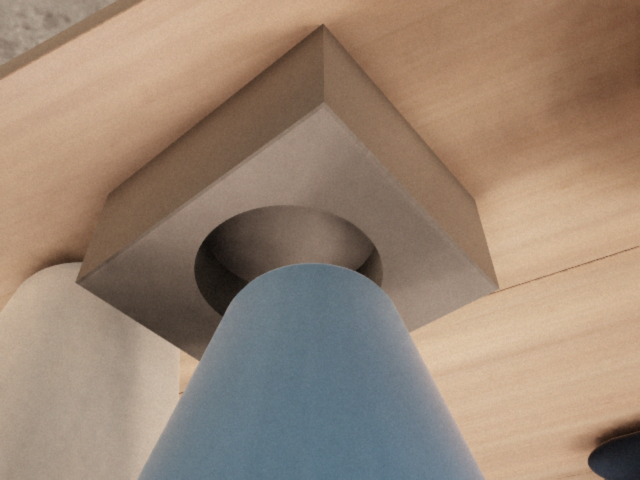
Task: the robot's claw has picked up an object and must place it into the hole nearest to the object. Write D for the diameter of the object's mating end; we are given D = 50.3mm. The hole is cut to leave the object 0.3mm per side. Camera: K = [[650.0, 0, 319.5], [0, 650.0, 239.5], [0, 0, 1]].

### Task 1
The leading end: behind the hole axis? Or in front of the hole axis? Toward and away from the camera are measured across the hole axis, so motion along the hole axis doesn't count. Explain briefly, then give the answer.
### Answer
Leading end at [312, 324], hole at [288, 277]
Gap along the axis ≈ 19.3 mm
Pushed straight in, it lands at [312, 268]
Its miss has a component of 9.1 px toward the viewer
Scale that way ≈ 2.59 px/mm
Offset = 9.1 / 2.59 = 3.5 mm
Answer: In front
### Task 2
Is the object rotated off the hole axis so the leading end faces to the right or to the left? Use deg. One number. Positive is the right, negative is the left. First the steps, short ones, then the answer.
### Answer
Leading end at [312, 324]
30 mm back along its center line: [312, 426]
If it were straight, that would be at [311, 434]
The difference has a component of 0.6 px to the right
At about 4.75 px/mm, that's 0.6 / 4.75 = 0.1 mm
Its rear end leans asin(0.1 / 30) = 0° that way
Answer: 0
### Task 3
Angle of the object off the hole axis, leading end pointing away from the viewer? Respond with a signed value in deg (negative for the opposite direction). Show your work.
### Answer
Leading end at [312, 324]
30 mm back along its center line: [312, 426]
If it were straight, that would be at [311, 434]
The difference has a component of 7.3 px toward the viewer
At about 2.54 px/mm, that's 7.3 / 2.54 = 2.9 mm
Its rear end leans asin(2.9 / 30) = 6° that way, so its leading end points away from the viewer
Answer: 6
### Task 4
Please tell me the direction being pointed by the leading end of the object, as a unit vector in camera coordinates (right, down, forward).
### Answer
[-0.01, -0.61, 0.79]
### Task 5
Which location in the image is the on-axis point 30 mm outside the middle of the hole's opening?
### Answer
[284, 368]
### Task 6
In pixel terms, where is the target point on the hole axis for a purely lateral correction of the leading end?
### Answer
[286, 333]
